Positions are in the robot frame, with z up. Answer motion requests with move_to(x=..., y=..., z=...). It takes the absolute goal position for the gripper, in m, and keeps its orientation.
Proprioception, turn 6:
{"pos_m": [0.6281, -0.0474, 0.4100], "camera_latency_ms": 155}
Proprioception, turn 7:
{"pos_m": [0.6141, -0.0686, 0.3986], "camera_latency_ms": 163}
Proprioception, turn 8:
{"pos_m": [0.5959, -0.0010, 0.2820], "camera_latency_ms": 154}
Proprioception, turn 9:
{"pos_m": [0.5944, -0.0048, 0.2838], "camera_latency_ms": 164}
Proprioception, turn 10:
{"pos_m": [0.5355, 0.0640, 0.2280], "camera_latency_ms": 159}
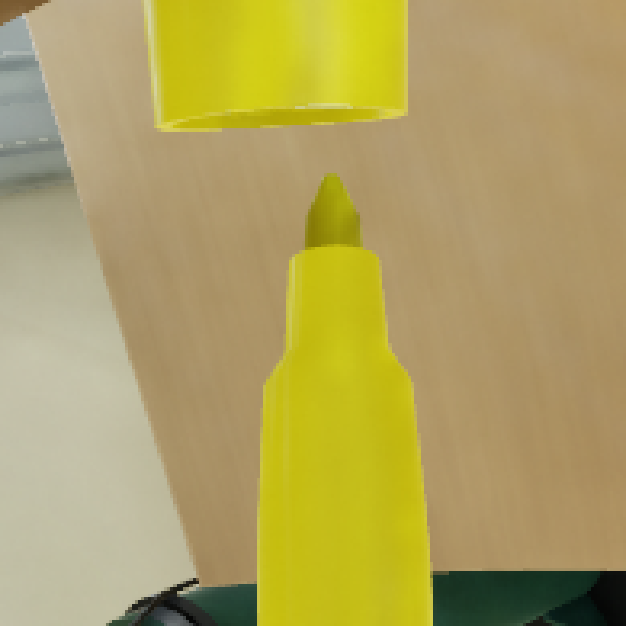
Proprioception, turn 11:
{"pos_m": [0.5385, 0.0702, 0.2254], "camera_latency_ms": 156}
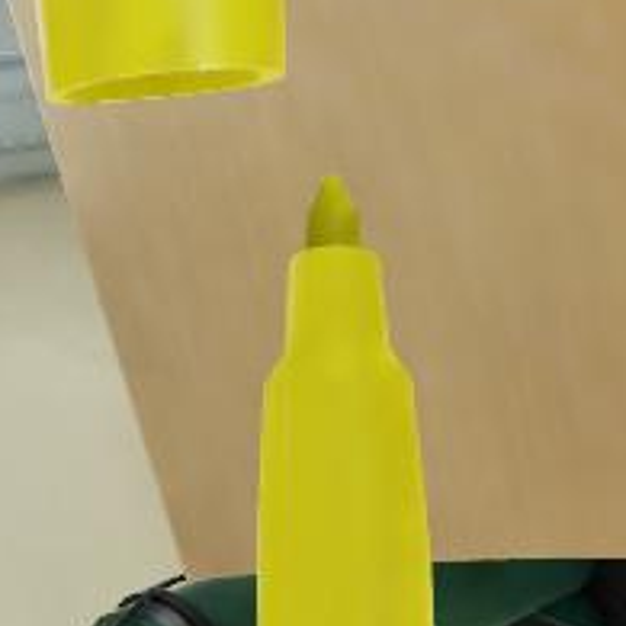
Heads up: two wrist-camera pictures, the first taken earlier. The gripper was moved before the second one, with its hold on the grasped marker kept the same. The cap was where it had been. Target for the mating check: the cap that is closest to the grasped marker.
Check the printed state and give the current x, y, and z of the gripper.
[0.5385, 0.0702, 0.2254]

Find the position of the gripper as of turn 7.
[0.6141, -0.0686, 0.3986]
